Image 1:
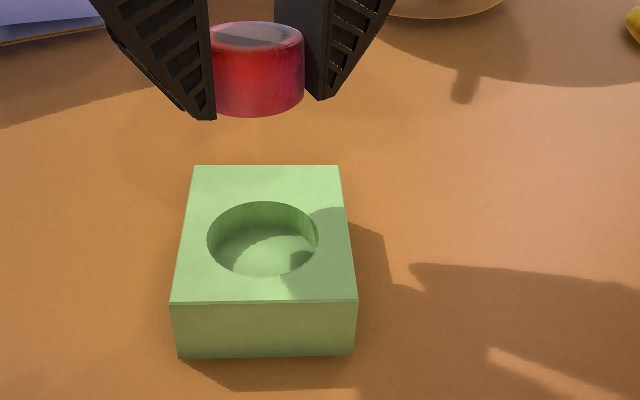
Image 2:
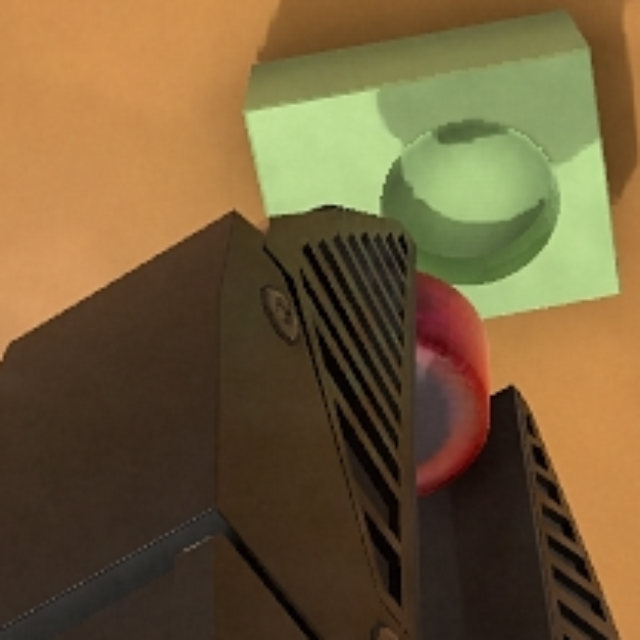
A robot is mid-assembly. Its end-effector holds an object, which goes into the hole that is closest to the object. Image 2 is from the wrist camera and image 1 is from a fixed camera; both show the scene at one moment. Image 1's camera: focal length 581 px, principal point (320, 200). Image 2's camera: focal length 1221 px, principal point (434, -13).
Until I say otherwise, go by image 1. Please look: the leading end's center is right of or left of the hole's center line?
left
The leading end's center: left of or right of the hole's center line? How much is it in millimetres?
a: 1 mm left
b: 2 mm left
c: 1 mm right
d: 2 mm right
b
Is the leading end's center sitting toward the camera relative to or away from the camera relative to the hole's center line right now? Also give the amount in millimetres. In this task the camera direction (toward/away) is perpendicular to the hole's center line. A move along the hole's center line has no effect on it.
away, 14 mm
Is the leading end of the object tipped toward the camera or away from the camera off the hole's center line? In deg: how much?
toward, 6°
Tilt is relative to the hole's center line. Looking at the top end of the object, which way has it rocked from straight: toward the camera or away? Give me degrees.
Away from the camera, 6°
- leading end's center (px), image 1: (252, 98)
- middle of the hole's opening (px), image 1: (263, 236)
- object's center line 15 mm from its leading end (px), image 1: (248, 35)
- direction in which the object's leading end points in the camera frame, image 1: [-0.01, 0.84, 0.54]
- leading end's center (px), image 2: (395, 345)
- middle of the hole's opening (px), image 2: (470, 204)
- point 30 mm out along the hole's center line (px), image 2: (494, 306)
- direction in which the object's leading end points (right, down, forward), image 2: [0.03, -0.32, 0.95]
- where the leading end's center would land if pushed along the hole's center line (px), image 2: (386, 232)
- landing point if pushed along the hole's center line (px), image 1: (255, 201)
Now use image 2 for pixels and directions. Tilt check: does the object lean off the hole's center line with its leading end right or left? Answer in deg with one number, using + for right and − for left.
6
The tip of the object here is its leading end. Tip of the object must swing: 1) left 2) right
1
